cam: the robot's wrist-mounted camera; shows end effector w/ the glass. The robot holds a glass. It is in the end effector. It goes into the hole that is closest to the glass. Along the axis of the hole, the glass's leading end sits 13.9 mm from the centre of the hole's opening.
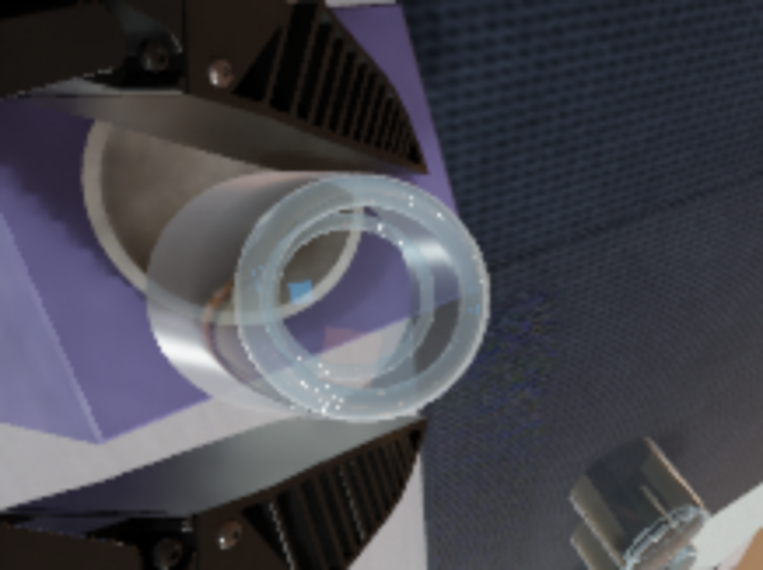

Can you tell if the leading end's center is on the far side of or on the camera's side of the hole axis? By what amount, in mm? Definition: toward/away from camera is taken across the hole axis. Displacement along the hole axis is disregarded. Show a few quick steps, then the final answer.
Leading end at (291, 293), hole at (241, 193)
Gap along the axis ≈ 13.9 mm
Pushed straight in, it lands at (254, 292)
Its miss has a component of 4.5 px away from the camera
Scale that way ≈ 4.83 px/mm
Offset = 4.5 / 4.83 = 0.9 mm
Answer: far side, 0.9 mm
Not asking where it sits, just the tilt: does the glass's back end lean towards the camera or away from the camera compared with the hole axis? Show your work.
If it were straight, the glass would be seen about 30° from end-on
It's seen about 18° from end-on
Its back end leans 30 - 18 = 12° towards the camera, so its leading end points away from the camera
Answer: towards
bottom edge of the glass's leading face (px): (300, 411)
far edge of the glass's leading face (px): (410, 287)
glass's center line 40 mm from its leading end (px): (371, 299)
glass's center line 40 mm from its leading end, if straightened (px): (416, 298)
